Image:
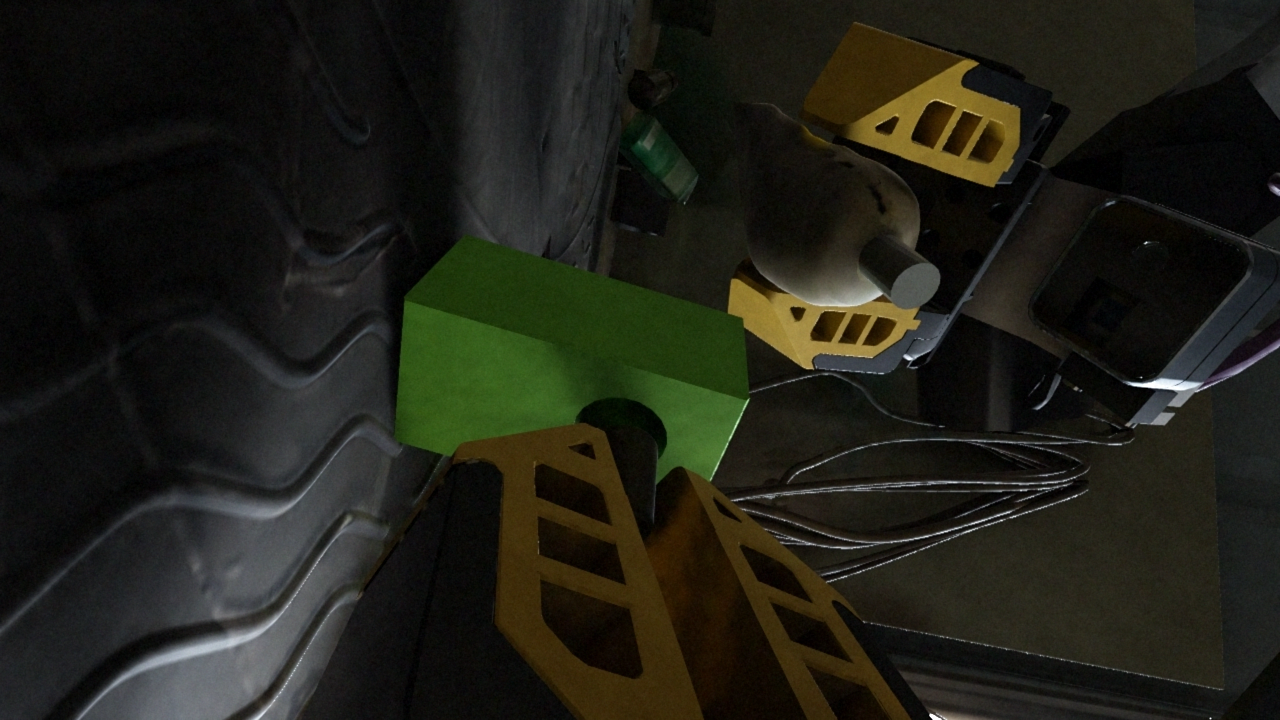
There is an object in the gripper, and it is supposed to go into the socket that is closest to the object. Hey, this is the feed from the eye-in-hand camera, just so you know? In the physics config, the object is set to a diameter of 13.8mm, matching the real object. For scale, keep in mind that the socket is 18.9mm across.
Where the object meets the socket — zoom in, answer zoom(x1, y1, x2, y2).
zoom(530, 320, 750, 540)
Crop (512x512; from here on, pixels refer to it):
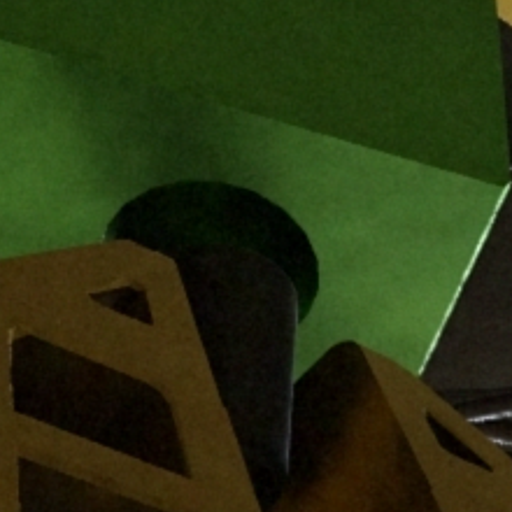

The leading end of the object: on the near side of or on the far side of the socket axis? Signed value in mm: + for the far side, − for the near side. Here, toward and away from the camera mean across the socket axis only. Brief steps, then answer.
Leading end at x=214, y=297, socket at x=208, y=271
Gap along the axis ≈ 4.0 mm
Pushed straight in, it lands at x=220, y=267
Its miss has a component of 6.0 px to the near side
Scale that way ≈ 9.12 px/mm
Offset = 6.0 / 9.12 = 0.7 mm
Final answer: -0.7

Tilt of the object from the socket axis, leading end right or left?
Left

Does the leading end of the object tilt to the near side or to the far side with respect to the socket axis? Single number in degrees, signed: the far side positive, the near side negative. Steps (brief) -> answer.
If it were straight, the object would be seen about 41° from end-on
It's seen about 49° from end-on
Its tail end leans 49 - 41 = 8° to the far side, so its leading end points to the near side
Final answer: -8
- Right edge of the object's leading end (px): x=296, y=308
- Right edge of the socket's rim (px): x=317, y=293
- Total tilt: 10 degrees
